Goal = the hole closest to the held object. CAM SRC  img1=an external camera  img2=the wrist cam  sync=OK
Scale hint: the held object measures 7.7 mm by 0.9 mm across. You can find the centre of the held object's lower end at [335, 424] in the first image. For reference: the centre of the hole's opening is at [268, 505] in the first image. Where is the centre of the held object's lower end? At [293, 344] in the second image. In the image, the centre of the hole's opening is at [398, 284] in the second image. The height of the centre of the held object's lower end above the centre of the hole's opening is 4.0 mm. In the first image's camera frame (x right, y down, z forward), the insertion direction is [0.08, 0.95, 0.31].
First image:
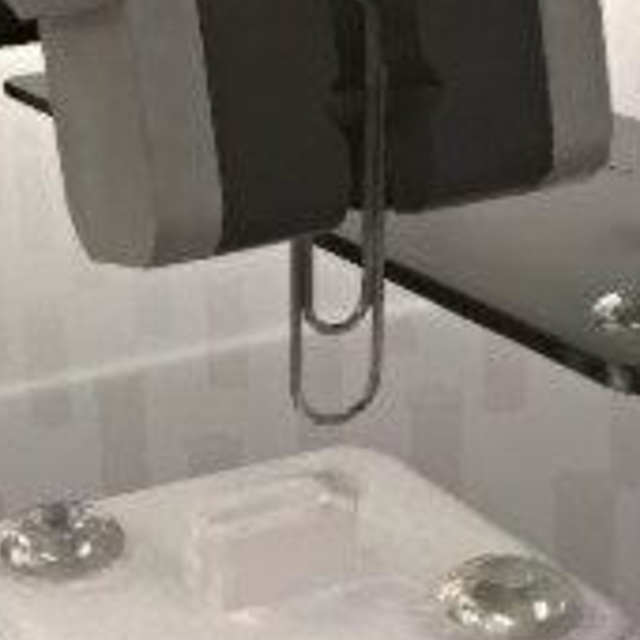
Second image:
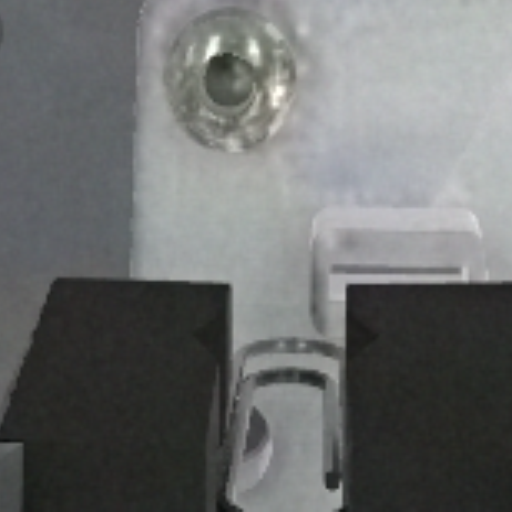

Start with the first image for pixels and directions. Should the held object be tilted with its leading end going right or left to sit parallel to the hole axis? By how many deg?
2° right

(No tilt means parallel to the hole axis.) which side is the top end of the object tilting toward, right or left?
right

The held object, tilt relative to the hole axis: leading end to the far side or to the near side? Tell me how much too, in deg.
6° to the far side

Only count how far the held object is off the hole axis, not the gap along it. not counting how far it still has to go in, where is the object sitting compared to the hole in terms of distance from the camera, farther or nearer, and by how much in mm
farther, 5.6 mm
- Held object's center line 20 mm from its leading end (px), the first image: [339, 179]
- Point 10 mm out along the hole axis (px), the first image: [262, 380]
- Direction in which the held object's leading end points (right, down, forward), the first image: [0.06, 0.91, 0.41]
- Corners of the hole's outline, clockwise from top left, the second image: [329, 265], [468, 267], [468, 303], [329, 301]
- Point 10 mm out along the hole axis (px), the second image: [404, 335]
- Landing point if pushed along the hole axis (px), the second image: [295, 323]
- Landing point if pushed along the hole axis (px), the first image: [337, 472]
